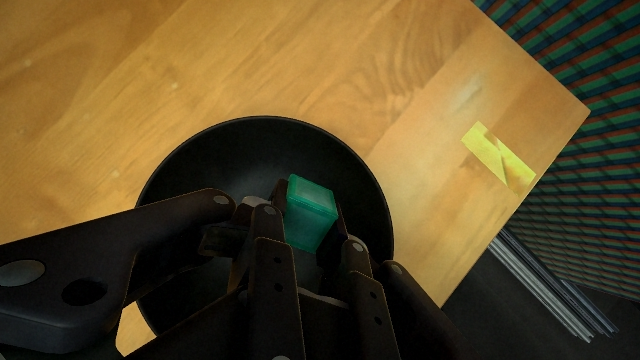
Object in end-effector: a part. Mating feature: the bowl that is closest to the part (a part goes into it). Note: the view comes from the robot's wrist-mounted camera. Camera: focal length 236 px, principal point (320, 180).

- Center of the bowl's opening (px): (265, 244)
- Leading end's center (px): (303, 199)
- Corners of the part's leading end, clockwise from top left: (291, 172), (333, 191), (313, 224), (273, 208)
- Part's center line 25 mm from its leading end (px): (302, 222)
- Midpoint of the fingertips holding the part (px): (302, 203)
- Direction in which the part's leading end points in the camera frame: [-0.06, -0.40, 0.92]
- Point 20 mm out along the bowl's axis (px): (260, 252)
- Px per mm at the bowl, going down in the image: 1.6
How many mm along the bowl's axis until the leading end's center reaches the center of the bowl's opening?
Unclear when looking along the axis: roughly 2 to 19 mm. A look from the side would help.
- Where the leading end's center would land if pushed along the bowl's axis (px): (303, 199)
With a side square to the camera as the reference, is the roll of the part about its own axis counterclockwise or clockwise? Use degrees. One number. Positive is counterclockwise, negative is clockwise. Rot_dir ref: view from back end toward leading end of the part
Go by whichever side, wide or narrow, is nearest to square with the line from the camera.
-24.7
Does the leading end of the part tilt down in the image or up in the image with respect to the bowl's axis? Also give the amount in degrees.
Up, 26.6 degrees
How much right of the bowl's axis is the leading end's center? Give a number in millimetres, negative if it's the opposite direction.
+23.8
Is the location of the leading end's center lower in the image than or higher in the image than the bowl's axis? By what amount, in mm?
Higher, 29.1 mm
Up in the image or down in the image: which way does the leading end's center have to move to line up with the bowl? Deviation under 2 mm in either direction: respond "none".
Down
